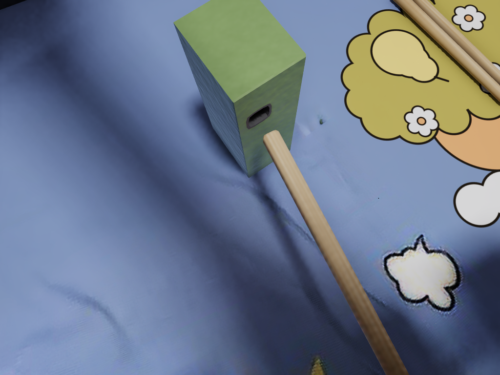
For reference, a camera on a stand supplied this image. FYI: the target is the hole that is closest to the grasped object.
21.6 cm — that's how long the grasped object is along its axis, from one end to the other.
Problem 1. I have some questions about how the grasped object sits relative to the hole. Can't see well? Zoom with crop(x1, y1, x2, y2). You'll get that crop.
crop(210, 70, 330, 190)
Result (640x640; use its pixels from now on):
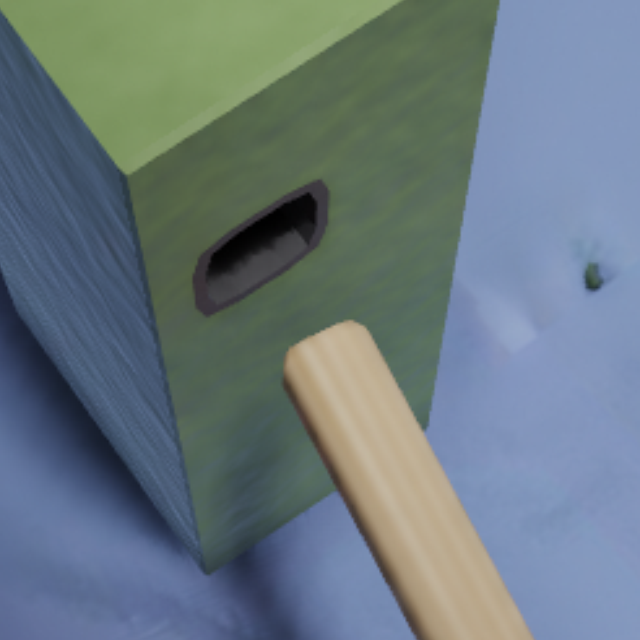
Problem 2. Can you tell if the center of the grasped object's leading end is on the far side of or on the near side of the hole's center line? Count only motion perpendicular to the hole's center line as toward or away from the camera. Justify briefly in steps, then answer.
Leading end at (318,345), hole at (261,250)
Gap along the axis ≈ 6.5 mm
Pushed straight in, it lands at (263,272)
Its miss has a component of 18.6 px to the far side
Scale that way ≈ 5.64 px/mm
Offset = 18.6 / 5.64 = 3.3 mm
Answer: Far side
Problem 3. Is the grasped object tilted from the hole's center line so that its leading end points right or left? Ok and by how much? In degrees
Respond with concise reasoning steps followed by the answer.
Leading end at (318,345)
10 mm back along its center line: (386,474)
If it were straight, that would be at (405,460)
The difference has a component of 23.3 px left
At about 15.31 px/mm, that's 23.3 / 15.31 = 1.5 mm
Its back end leans asin(1.5 / 10) = 9° that way, so its leading end points right
Answer: 9° right
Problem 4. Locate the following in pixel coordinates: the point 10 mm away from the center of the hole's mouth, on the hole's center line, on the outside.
(349,364)
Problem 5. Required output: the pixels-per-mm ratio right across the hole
15.3
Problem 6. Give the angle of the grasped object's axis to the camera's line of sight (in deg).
73
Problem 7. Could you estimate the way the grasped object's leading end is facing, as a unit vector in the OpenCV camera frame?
[-0.44, -0.88, 0.19]
